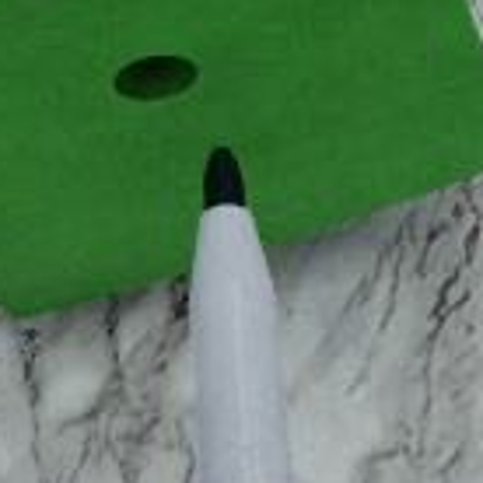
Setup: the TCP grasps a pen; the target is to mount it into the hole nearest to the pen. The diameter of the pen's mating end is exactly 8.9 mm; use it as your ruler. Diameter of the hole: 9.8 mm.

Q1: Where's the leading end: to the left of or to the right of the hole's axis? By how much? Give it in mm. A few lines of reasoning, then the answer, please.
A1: Leading end at [220, 146], hole at [155, 78]
Gap along the axis ≈ 9.2 mm
Pushed straight in, it lands at [205, 76]
Its miss has a component of 49.7 px right
Scale that way ≈ 8.69 px/mm
Offset = 49.7 / 8.69 = 5.7 mm
=> Right, 5.7 mm

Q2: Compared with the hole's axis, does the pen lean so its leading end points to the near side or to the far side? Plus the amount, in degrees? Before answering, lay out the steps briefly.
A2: If it were straight, the pen would be seen about 64° from end-on
It's seen about 60° from end-on
Its tail end leans 64 - 60 = 4° to the near side, so its leading end points to the far side
=> Far side, 4 degrees

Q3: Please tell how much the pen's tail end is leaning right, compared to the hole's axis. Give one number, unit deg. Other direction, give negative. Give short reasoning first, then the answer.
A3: Leading end at [220, 146]
30 mm back along its center line: [240, 403]
If it were straight, that would be at [277, 403]
The difference has a component of 36.3 px left
At about 10.19 px/mm, that's 36.3 / 10.19 = 3.6 mm
Its tail end leans asin(3.6 / 30) = 7° that way, so its leading end points right
=> -7
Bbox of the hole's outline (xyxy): [113, 55, 197, 100]
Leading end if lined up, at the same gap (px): [168, 149]
